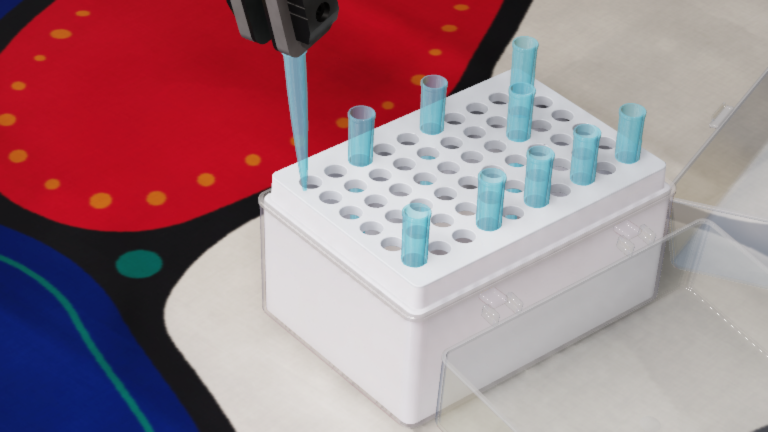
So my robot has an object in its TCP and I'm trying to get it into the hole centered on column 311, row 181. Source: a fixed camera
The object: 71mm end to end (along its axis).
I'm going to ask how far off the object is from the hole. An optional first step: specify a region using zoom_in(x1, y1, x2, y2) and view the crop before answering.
zoom_in(240, 130, 350, 240)
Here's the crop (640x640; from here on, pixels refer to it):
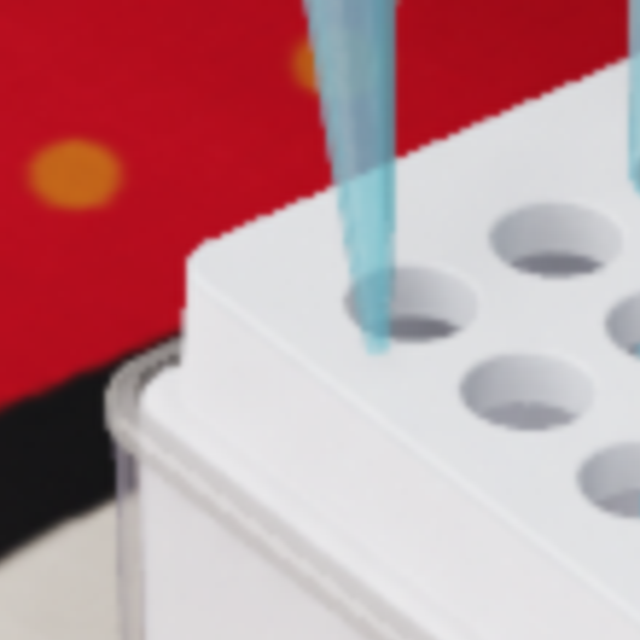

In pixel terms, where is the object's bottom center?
(377, 349)

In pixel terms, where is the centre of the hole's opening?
(413, 301)

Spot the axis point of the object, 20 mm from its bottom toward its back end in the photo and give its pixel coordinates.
(354, 45)

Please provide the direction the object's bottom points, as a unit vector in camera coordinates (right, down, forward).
[0.04, 0.84, 0.54]

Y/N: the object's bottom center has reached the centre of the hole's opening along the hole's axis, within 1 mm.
Yes

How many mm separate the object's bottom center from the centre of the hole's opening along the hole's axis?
0.3 mm

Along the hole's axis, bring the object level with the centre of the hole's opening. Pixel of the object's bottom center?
(377, 353)

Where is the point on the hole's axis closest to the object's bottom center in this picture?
(413, 297)

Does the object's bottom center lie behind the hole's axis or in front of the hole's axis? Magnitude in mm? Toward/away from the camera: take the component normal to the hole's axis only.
In front, 5.1 mm

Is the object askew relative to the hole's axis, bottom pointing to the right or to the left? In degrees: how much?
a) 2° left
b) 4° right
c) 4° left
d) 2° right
b

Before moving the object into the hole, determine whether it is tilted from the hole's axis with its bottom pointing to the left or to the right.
Right

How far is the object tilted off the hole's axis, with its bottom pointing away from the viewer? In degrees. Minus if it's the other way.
-4

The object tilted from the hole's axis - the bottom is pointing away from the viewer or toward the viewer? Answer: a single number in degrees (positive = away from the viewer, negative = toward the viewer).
-4
